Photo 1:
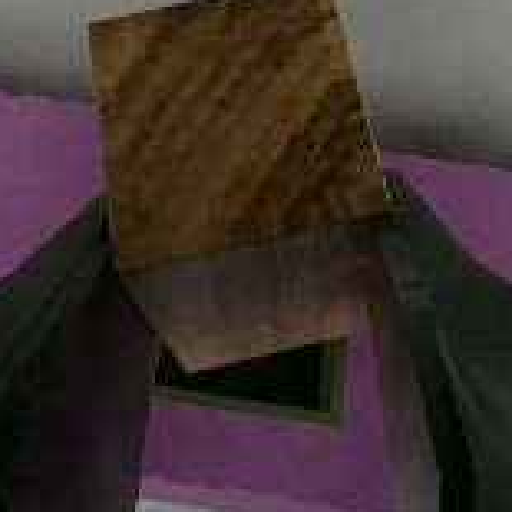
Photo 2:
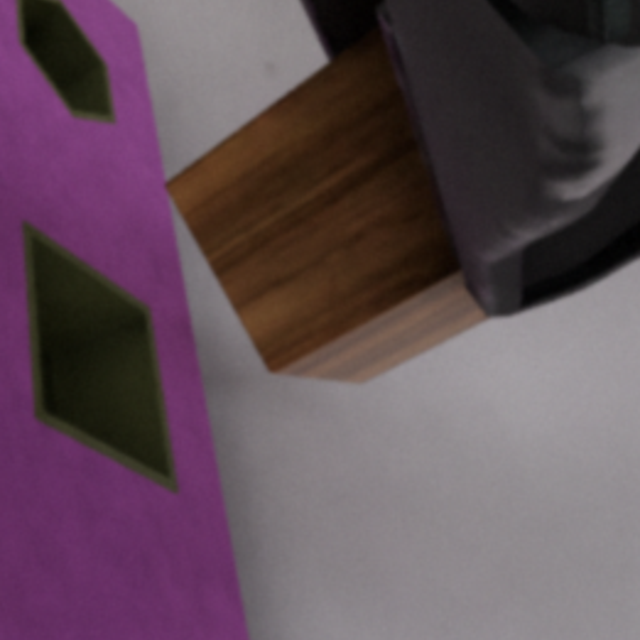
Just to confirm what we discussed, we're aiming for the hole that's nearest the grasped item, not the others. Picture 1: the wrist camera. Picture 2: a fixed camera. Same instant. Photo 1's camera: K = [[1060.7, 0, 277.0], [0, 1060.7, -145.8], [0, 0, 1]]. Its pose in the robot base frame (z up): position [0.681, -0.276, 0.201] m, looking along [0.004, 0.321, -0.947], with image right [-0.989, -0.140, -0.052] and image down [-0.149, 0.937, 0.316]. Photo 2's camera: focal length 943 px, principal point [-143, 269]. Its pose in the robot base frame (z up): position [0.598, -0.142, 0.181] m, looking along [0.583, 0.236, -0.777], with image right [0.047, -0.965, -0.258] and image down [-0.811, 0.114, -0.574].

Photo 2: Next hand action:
Swing the grasped item's tail end 9° toward the bottom of the picture, pivoting on its leading end. Turn it 19° clockwise, as seen from its tail end. Then slide it straight in.
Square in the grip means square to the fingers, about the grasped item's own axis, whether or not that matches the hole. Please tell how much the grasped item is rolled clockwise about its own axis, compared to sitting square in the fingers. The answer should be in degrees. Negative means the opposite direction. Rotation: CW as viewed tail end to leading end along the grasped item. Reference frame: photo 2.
-10
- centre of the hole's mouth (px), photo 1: [252, 302]
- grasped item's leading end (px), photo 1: [263, 251]
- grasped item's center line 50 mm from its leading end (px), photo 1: [236, 137]
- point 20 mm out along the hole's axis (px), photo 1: [261, 267]
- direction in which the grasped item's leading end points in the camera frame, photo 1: [0.05, 0.57, 0.82]
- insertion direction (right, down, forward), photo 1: [-0.09, 0.61, 0.78]
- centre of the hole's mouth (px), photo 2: [100, 355]
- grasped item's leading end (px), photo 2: [263, 287]
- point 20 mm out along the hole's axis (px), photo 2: [217, 306]
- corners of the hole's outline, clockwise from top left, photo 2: [31, 234], [145, 312], [170, 479], [43, 410]
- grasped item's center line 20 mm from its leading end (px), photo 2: [400, 202]
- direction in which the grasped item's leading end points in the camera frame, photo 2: [-0.62, 0.54, 0.57]
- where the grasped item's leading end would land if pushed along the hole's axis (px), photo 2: [101, 354]
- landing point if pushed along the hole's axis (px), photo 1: [250, 300]
